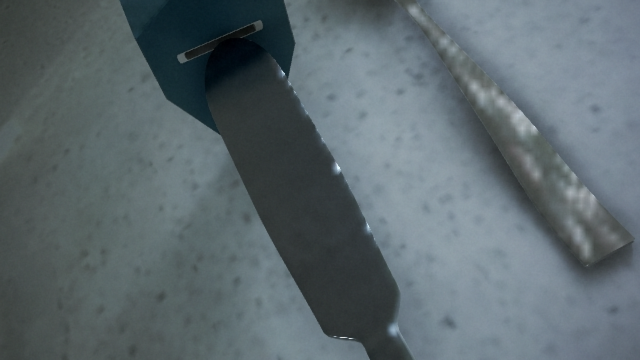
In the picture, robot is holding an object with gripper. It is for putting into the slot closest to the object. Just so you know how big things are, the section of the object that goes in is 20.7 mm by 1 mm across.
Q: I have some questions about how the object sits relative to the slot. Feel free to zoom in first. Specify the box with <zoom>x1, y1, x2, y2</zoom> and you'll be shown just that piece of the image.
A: <zoom>70, 0, 360, 290</zoom>
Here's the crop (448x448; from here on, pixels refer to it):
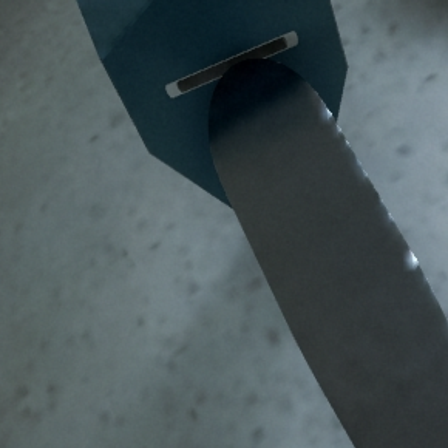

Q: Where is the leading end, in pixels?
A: x=232, y=67

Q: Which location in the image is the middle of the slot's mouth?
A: x=232, y=64

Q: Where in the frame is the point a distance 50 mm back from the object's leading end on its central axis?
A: x=332, y=260

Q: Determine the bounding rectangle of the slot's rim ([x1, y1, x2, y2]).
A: [175, 35, 288, 93]

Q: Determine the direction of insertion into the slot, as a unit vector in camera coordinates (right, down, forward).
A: [-0.39, -0.70, 0.60]

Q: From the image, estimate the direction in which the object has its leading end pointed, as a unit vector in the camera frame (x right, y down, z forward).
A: [-0.41, -0.74, 0.54]

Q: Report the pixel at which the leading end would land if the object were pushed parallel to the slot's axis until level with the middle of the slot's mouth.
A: x=231, y=64

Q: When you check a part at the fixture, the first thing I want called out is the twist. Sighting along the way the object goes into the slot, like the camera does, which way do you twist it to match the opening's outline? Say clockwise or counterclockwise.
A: clockwise

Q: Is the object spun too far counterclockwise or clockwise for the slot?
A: Counterclockwise

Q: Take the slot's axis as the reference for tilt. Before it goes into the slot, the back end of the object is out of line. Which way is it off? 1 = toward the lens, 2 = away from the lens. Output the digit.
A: 2

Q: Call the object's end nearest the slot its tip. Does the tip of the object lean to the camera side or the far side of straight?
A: It leans to the camera side, by 4°.
